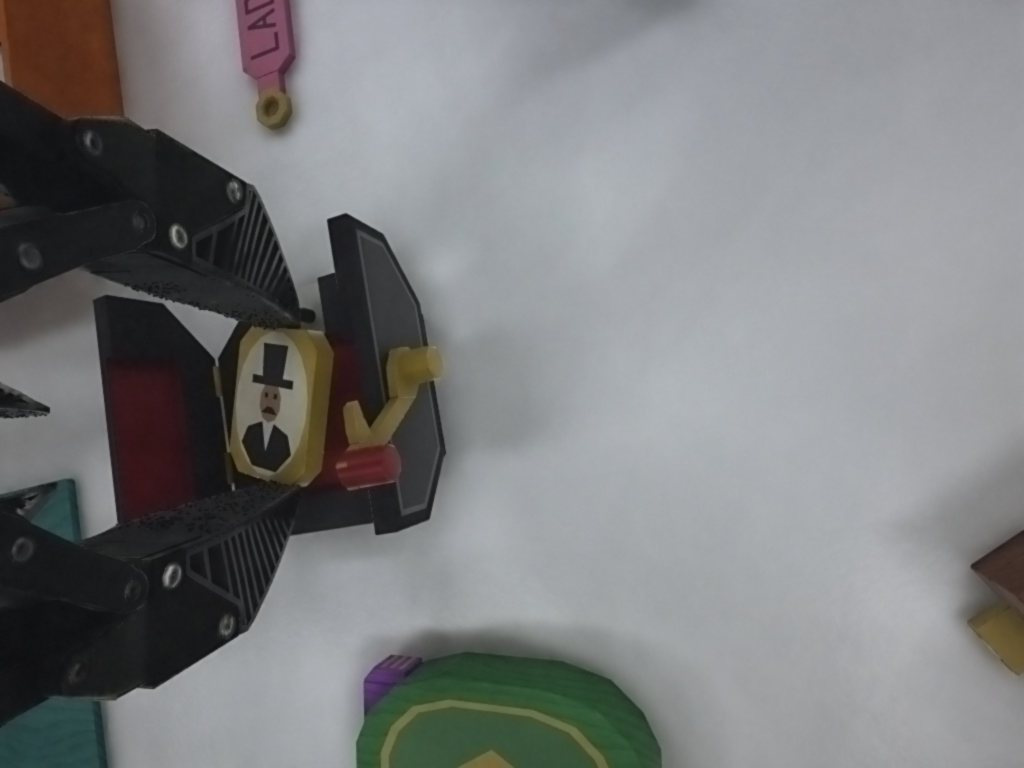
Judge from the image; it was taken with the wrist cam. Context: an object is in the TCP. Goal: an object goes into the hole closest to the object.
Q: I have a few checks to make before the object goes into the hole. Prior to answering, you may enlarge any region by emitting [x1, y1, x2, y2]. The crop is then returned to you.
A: [140, 250, 430, 540]
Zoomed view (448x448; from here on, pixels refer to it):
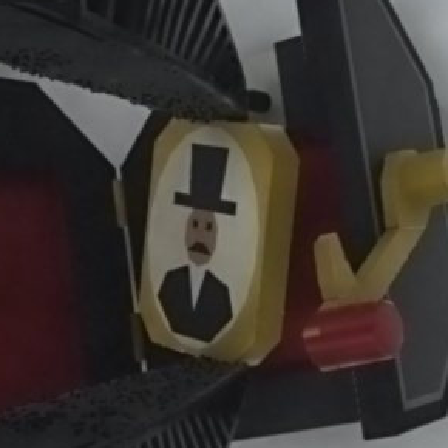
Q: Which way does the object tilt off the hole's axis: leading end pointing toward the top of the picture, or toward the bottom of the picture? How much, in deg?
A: 0°
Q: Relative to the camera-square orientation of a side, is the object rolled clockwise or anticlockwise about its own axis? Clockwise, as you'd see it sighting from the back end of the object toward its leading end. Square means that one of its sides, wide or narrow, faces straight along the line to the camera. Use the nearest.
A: Clockwise
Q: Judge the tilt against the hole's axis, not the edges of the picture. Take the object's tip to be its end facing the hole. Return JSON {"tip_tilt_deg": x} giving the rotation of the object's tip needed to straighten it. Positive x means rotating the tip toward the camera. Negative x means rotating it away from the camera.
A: {"tip_tilt_deg": -14}
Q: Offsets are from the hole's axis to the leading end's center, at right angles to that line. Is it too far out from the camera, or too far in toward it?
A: Too far out from the camera, 3 mm.
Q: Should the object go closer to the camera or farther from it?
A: Closer
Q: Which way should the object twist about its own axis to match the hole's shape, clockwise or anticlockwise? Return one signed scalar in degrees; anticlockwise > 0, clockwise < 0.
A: 19
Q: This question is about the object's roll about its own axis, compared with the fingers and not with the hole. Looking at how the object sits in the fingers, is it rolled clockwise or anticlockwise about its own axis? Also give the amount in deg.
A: Clockwise, 8°
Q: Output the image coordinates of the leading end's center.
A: [230, 237]
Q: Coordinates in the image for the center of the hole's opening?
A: [271, 255]
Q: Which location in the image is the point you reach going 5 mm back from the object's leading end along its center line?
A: [209, 237]
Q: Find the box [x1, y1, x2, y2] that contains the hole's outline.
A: [187, 133, 362, 379]
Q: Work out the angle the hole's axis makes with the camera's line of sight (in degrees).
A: 36°
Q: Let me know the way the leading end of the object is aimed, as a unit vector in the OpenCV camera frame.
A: [0.54, 0.03, 0.84]
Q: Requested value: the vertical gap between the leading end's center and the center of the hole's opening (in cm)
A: 1.1 cm
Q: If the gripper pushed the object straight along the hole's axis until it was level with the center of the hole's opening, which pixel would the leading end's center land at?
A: [262, 238]
